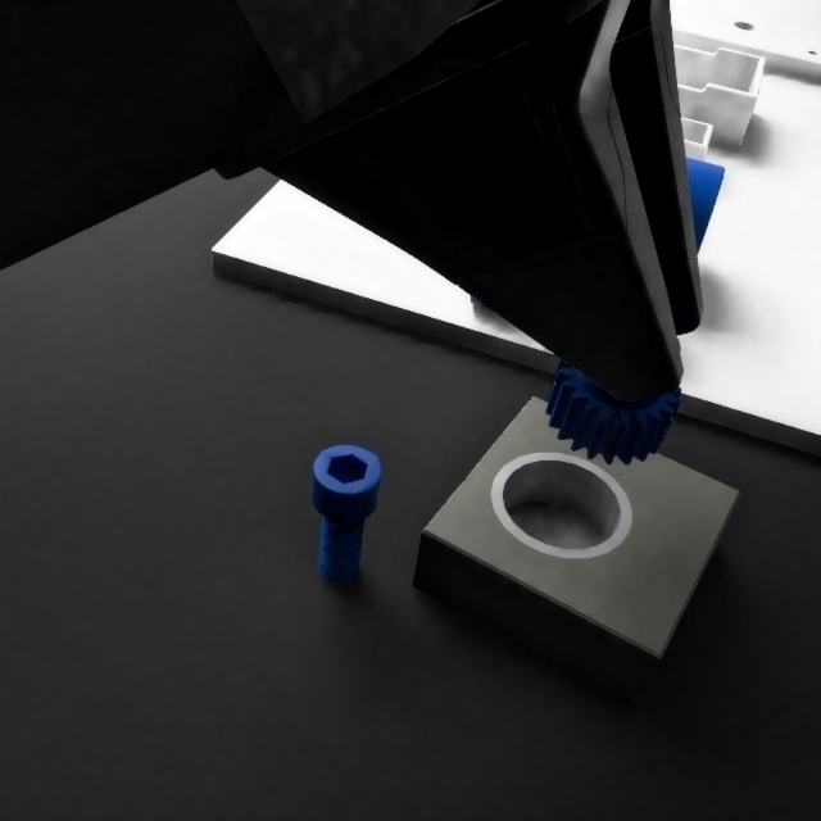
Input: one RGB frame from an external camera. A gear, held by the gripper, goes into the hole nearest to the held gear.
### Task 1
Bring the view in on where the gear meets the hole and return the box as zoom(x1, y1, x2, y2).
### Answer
zoom(430, 350, 730, 650)
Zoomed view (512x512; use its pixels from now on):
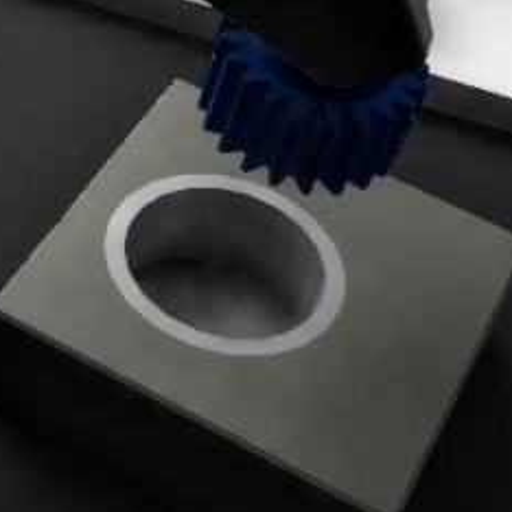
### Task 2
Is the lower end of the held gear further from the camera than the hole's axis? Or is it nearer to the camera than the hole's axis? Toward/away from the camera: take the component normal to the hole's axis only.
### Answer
further
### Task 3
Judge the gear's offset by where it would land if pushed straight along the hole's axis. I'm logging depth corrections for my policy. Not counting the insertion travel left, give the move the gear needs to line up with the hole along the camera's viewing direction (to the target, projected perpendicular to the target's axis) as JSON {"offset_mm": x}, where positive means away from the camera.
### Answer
{"offset_mm": -4.3}
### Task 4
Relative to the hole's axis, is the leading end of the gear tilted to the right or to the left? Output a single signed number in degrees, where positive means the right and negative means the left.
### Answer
-2
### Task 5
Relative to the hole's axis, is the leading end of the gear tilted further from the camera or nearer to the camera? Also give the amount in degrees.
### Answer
further, 1°
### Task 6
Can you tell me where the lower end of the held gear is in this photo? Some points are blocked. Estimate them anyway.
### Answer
(298, 121)
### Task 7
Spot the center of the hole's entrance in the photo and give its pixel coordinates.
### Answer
(225, 259)
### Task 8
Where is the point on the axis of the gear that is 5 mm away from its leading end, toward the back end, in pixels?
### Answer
(310, 87)
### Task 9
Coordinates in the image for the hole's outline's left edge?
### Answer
(127, 227)
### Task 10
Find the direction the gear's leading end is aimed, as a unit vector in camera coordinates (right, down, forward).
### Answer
[-0.14, 0.72, 0.68]
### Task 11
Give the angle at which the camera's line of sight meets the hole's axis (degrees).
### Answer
45°
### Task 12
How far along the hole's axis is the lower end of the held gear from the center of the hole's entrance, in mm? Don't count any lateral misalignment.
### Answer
19.4 mm
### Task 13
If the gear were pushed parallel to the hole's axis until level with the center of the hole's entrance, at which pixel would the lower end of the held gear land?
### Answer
(257, 243)
